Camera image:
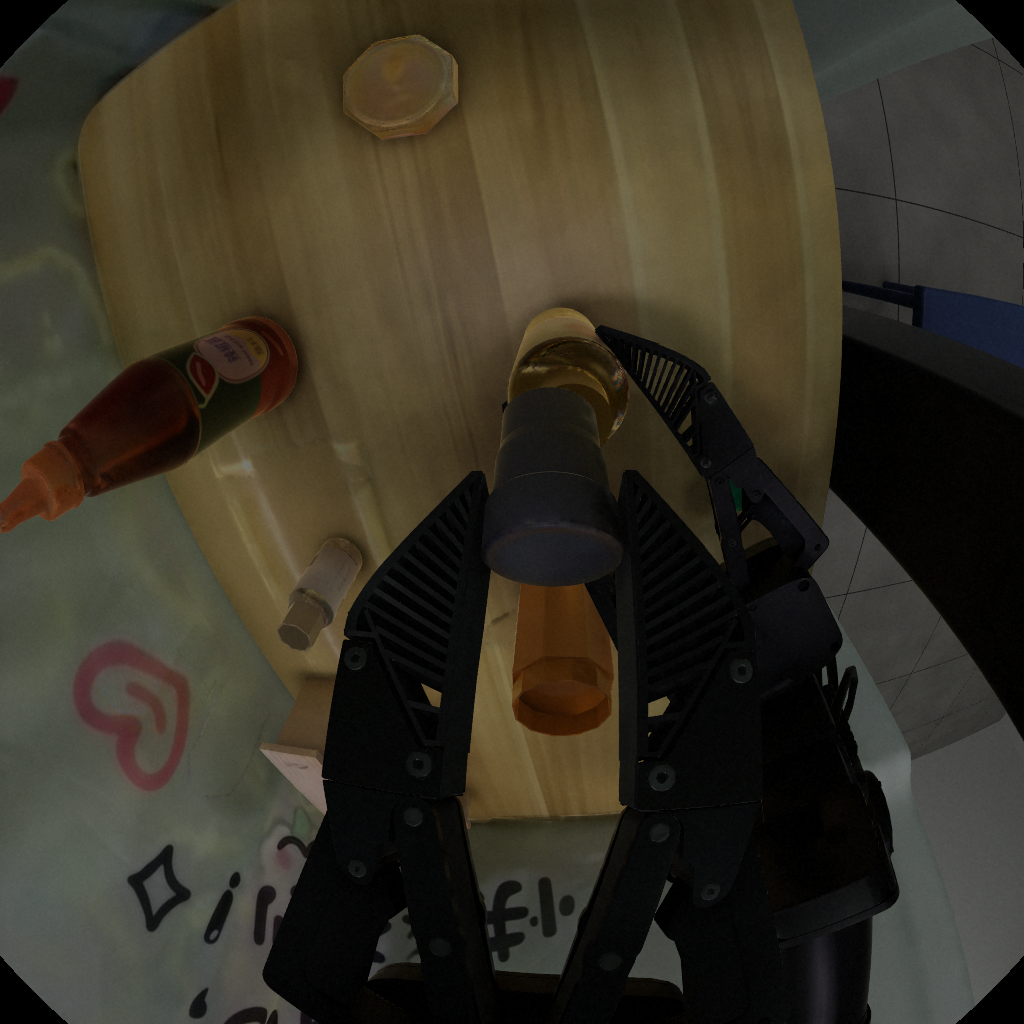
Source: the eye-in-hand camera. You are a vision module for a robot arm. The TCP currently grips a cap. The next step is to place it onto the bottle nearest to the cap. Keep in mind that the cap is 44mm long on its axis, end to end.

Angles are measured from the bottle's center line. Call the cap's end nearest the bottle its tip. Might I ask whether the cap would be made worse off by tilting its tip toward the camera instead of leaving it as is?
Yes
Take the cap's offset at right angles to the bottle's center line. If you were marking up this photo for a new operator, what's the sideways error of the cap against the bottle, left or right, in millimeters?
Left, 6.7 mm
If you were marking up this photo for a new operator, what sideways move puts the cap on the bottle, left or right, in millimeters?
Right, 6.7 mm
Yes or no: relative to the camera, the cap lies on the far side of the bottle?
No
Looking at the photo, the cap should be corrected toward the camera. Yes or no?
No
